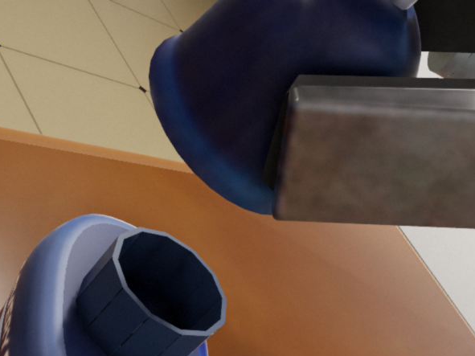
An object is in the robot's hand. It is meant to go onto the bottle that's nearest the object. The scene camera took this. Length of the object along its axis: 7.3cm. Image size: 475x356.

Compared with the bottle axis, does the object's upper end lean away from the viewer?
No

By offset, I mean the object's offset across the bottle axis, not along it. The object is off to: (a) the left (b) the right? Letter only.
a

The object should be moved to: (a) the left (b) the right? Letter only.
b

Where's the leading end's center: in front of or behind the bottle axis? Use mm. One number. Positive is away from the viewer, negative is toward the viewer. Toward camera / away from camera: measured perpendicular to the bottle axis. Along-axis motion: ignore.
+2.5

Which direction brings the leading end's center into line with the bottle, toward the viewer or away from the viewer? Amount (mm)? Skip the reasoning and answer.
Toward, 2.5 mm
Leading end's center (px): (238, 123)
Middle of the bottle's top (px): (173, 279)
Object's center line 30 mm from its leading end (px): (347, 24)
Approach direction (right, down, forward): [-0.65, 0.57, 0.51]
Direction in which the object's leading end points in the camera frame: [-0.66, 0.36, 0.66]
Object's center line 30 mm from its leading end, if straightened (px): (341, 1)
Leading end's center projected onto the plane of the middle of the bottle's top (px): (138, 241)
